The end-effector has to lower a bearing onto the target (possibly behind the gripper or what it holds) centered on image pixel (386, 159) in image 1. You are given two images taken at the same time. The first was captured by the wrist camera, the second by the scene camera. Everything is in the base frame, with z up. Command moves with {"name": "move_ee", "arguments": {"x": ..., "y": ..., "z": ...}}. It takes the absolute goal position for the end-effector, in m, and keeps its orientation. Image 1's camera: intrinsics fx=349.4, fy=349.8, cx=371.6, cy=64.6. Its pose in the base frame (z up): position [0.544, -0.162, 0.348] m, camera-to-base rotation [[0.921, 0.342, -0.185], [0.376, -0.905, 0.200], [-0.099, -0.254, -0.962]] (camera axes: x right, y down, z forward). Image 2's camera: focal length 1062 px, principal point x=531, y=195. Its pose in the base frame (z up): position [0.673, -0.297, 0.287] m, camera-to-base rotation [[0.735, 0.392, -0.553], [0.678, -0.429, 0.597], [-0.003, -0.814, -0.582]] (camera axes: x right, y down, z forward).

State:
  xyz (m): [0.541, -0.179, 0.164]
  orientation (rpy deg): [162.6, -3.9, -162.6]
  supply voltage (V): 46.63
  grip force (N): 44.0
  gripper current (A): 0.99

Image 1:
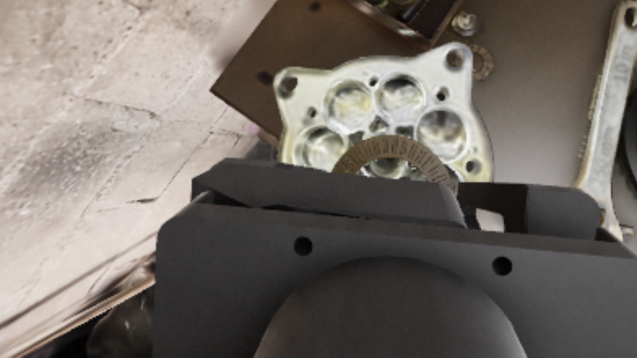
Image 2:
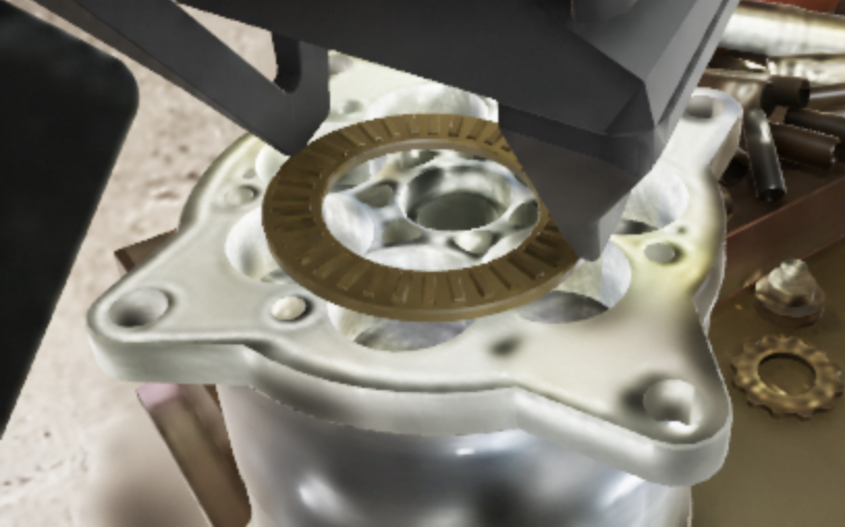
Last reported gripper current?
0.99 A
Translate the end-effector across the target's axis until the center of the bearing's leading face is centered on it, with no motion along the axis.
{"name": "move_ee", "arguments": {"x": 0.531, "y": -0.161, "z": 0.164}}
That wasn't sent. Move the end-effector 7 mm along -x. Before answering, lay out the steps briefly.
Now at [0.541, -0.179, 0.164]
Move by [-0.007, 0.000, 0.000]
x: 0.541 - 0.007 = 0.534
y: -0.179 + 0.000 = -0.179
z: 0.164 + 0.000 = 0.164
Answer: {"name": "move_ee", "arguments": {"x": 0.534, "y": -0.179, "z": 0.164}}
